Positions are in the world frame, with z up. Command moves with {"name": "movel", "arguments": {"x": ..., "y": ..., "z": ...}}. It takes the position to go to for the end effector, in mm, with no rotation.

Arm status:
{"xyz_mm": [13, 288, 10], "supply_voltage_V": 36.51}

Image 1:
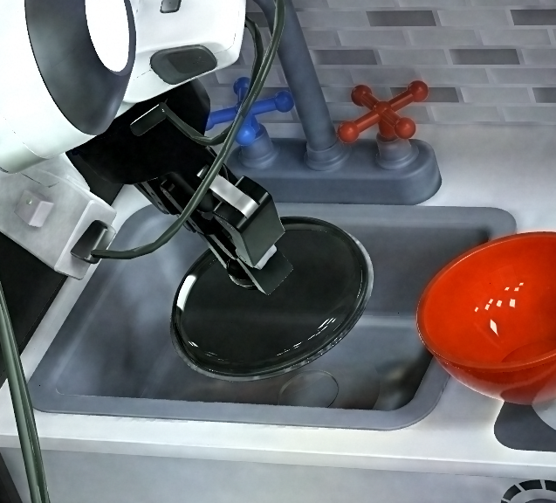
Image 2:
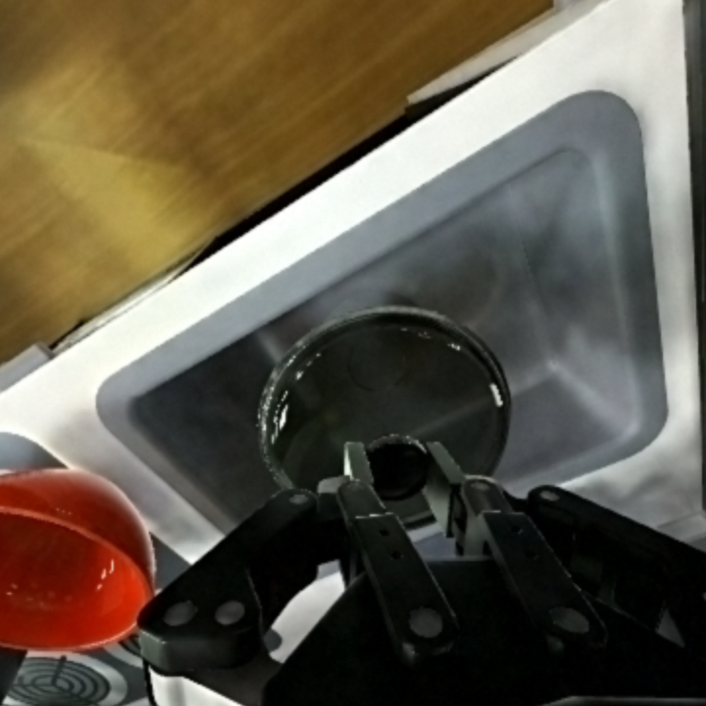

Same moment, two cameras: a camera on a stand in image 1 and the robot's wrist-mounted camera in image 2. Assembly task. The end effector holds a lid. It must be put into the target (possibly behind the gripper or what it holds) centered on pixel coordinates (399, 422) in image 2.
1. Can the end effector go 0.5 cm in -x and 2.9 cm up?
{"name": "movel", "arguments": {"x": 8, "y": 288, "z": 39}}
